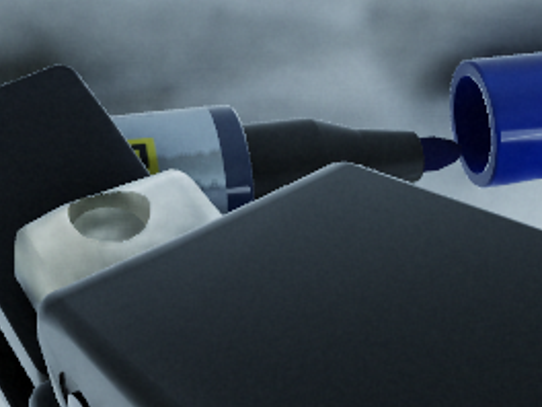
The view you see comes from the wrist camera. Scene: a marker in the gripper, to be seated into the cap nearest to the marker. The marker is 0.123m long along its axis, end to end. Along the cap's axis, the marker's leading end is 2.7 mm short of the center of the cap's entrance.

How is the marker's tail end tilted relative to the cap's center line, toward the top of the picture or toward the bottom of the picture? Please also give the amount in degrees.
1° up
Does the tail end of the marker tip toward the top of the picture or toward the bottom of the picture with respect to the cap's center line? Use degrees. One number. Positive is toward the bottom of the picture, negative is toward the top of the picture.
-1
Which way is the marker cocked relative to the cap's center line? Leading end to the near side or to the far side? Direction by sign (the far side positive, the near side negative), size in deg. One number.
5
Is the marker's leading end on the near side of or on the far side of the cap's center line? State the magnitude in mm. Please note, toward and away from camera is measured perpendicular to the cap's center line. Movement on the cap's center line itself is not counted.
1.9 mm to the near side
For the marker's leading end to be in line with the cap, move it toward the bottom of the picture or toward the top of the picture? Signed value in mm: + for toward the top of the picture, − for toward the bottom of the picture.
3.2
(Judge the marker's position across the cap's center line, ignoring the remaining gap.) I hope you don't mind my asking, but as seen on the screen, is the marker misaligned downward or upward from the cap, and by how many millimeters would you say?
Downward, 3.2 mm
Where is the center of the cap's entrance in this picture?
(471, 124)
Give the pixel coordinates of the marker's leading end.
(461, 150)
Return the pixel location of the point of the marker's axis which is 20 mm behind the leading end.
(320, 167)
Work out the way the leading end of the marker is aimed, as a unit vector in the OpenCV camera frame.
[0.95, -0.11, 0.29]
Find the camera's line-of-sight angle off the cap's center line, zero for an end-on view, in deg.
69
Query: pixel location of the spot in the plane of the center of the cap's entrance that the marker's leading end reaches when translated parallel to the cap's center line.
(480, 147)
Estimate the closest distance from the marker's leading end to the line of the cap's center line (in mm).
3.8
